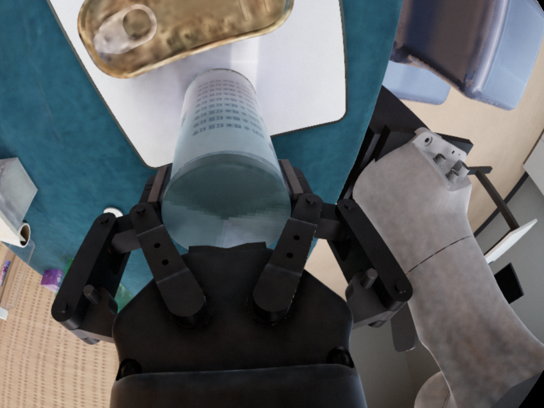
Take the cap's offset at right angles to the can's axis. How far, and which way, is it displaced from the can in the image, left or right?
1.1 mm left

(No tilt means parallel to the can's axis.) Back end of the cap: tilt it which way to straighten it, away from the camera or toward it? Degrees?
Away from the camera, 9.6°

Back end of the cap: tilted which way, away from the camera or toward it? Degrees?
Toward the camera, 9.6°
